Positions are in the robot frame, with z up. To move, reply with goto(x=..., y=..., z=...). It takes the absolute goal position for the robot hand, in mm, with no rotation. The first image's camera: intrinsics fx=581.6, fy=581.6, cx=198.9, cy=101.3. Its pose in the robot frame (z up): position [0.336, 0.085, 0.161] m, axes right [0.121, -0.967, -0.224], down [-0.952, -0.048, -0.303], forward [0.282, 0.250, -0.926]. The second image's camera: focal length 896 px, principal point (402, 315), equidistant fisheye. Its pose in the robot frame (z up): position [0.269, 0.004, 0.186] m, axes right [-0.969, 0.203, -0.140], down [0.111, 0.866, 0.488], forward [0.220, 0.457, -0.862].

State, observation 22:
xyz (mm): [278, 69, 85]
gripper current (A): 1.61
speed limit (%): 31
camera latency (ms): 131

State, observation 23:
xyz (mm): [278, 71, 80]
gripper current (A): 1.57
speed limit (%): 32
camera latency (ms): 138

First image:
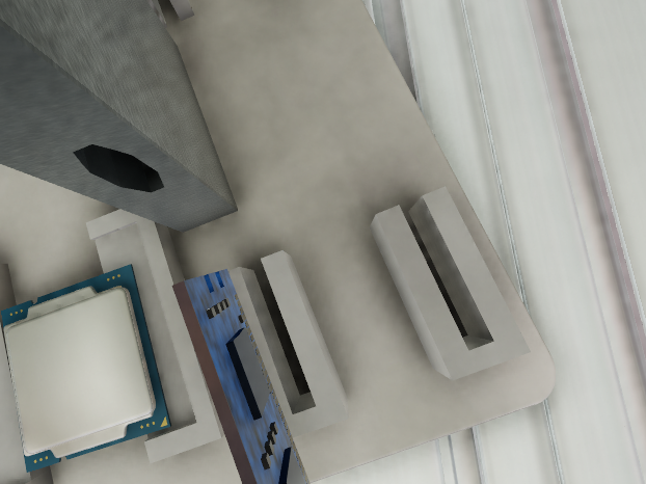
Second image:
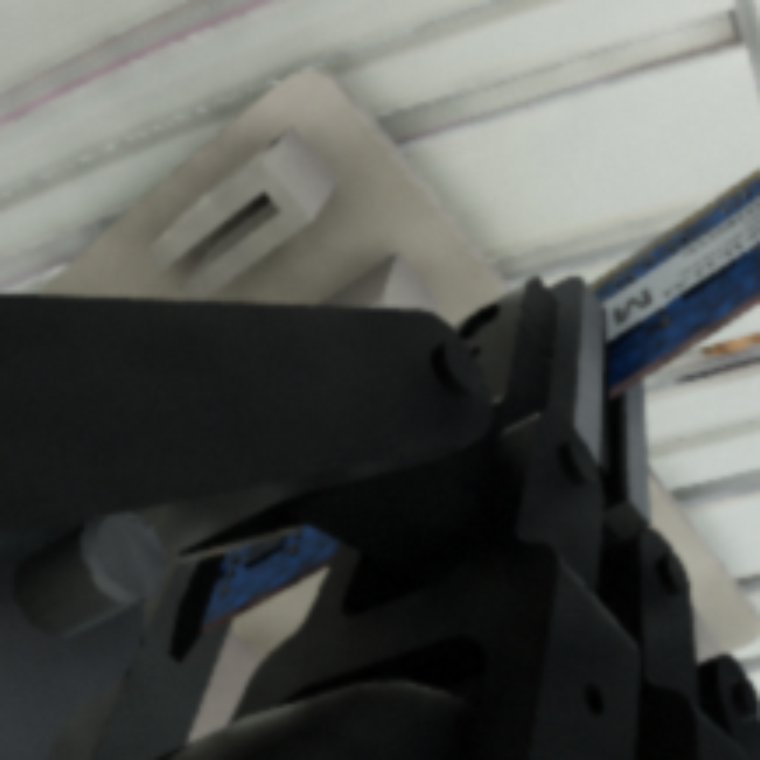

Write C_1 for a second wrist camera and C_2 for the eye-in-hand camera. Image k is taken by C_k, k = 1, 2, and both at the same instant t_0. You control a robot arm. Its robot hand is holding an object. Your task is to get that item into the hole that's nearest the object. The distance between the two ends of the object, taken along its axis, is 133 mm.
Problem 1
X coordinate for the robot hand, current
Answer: 278 mm
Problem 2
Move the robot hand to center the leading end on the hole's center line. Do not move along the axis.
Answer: goto(x=274, y=79, z=70)
